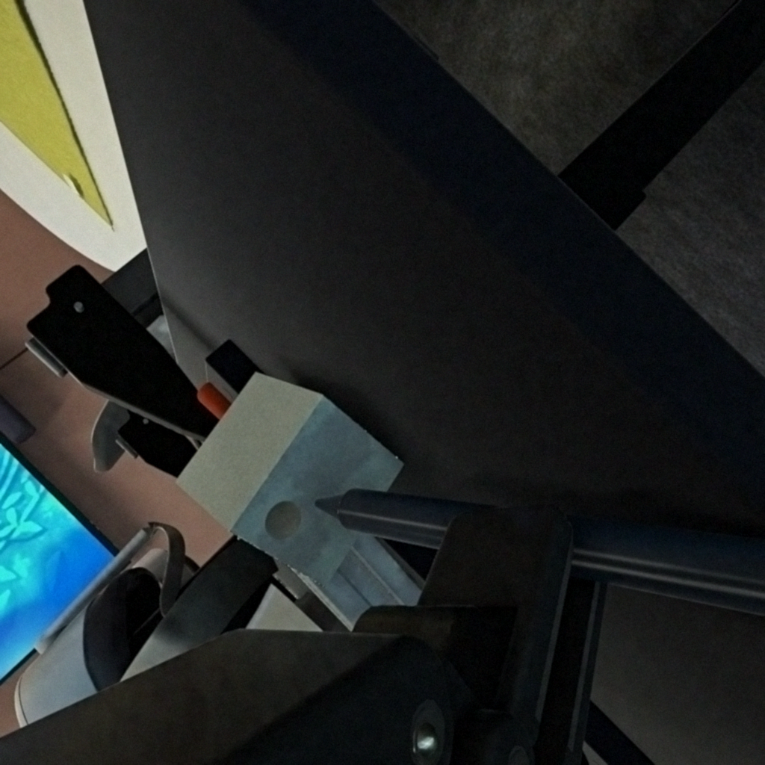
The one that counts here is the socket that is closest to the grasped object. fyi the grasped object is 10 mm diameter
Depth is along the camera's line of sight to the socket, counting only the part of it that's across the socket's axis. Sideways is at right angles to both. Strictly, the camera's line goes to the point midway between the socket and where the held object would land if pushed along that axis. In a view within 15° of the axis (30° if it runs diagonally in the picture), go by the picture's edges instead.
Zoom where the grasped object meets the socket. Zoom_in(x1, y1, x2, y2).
zoom_in(240, 430, 440, 630)
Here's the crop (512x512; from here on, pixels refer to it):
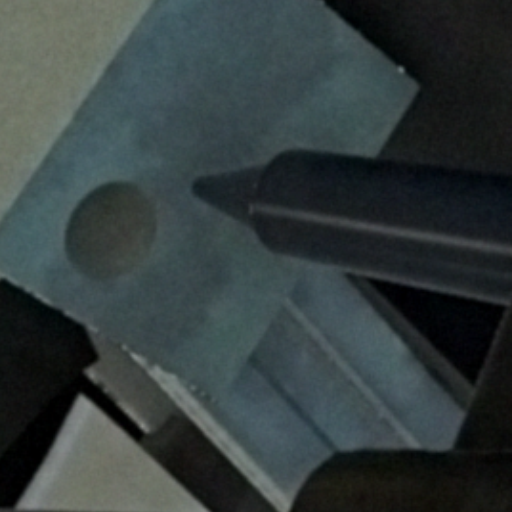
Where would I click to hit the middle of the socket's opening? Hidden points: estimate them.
[111, 230]
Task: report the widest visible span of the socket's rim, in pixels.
106 px
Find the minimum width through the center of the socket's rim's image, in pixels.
84 px
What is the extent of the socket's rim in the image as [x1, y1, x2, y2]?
[64, 181, 157, 280]
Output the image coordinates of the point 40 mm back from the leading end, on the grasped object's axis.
[502, 237]
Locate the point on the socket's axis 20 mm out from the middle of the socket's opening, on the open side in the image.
[205, 300]
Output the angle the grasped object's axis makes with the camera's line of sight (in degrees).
38°
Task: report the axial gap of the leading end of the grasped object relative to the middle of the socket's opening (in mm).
14.7 mm
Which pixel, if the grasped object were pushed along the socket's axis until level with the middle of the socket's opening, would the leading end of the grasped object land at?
[128, 143]
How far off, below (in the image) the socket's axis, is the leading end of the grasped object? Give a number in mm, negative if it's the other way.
-8.4
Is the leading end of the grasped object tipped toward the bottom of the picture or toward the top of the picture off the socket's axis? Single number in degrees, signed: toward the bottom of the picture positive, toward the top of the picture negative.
+13
